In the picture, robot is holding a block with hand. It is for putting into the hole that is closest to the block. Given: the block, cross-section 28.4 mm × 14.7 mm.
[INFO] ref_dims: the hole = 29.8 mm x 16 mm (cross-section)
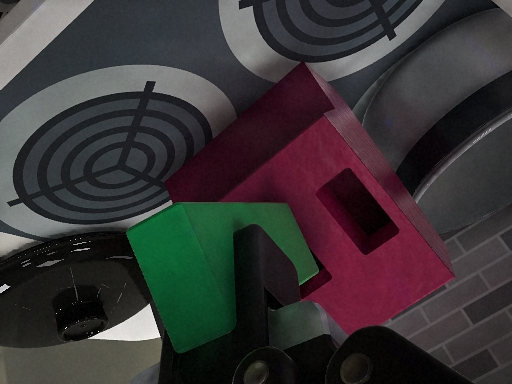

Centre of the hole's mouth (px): [292, 258]
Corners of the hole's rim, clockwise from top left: [252, 239], [283, 215], [333, 277], [300, 300]
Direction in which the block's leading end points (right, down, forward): [0.31, 0.02, 0.95]
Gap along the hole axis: 3.7 mm
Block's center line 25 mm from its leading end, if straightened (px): [270, 267]
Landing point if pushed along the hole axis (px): [288, 241]

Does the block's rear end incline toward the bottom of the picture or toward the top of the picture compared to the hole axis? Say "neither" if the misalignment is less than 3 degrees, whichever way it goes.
Up

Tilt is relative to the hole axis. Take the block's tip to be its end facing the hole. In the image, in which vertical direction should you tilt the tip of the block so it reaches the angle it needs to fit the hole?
Up

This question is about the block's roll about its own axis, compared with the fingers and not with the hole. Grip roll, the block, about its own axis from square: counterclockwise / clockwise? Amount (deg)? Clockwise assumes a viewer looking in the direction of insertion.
1 degree clockwise

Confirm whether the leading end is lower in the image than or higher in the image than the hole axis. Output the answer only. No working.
Higher

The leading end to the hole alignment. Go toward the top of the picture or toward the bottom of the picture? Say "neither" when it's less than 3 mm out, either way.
Down

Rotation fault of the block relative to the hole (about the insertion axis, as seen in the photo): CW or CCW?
CW

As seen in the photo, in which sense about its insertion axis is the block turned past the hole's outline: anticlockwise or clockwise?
clockwise
